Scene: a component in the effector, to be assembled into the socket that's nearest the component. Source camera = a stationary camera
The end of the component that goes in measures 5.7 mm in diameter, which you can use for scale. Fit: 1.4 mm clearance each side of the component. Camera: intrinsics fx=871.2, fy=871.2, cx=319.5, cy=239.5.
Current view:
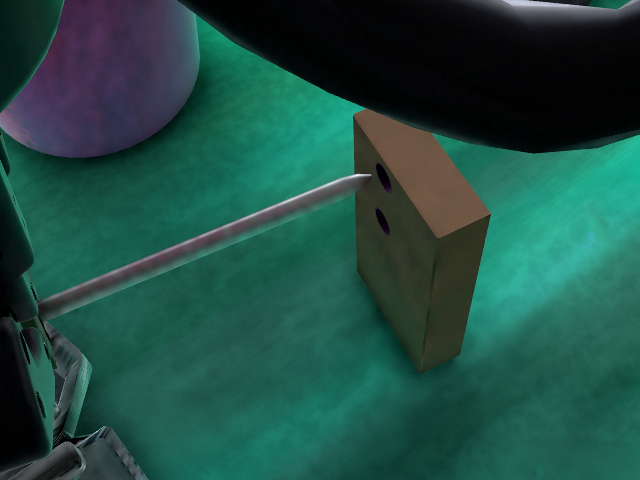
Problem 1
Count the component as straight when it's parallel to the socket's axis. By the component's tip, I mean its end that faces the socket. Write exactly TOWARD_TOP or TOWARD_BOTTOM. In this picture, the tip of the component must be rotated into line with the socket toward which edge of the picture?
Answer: TOWARD_TOP
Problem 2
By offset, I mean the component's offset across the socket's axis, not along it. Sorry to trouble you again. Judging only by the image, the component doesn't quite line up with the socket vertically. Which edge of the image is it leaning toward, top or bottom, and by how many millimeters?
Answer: Top, 1.7 mm
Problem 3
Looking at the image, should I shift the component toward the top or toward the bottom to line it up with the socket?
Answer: Shift it toward the bottom of the image.
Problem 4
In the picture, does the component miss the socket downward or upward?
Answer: It misses upward in the picture.
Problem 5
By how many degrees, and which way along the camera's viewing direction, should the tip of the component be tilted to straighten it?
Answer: 7.4° away from the camera
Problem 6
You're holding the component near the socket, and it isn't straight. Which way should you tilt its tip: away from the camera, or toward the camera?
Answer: away
